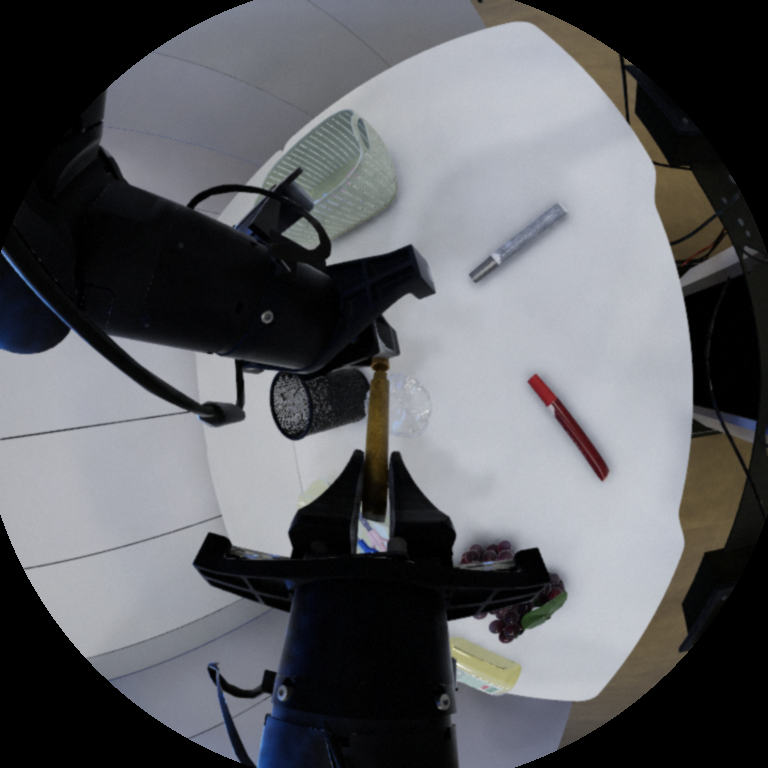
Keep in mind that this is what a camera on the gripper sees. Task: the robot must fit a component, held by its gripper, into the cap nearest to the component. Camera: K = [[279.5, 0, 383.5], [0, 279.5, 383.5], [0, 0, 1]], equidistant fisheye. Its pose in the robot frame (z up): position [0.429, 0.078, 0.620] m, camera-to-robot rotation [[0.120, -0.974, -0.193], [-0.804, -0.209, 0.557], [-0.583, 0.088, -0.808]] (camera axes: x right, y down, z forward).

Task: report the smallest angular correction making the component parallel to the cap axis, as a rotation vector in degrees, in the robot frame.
[1, -8, -6]
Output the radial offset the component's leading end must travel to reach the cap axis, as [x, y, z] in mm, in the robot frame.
[-0.3, 0.5, 0.0]
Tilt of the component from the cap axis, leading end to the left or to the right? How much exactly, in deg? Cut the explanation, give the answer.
0°
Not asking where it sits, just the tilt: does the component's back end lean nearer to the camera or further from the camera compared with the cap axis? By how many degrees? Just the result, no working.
10° nearer
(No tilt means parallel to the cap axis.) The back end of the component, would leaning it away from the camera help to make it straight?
Yes
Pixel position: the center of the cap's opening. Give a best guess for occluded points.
[380, 367]
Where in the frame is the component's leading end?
[380, 369]
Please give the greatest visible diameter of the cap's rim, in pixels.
15
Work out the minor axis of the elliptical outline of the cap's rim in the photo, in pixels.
8
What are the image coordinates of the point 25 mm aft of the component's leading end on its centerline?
[379, 396]
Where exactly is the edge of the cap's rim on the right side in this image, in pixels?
[388, 367]
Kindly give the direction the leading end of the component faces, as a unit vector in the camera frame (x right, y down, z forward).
[0.03, -0.77, 0.64]
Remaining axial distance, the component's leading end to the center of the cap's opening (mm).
2.5 mm
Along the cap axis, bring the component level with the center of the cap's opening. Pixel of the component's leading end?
[380, 367]
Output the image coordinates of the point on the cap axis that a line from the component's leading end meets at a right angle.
[380, 370]
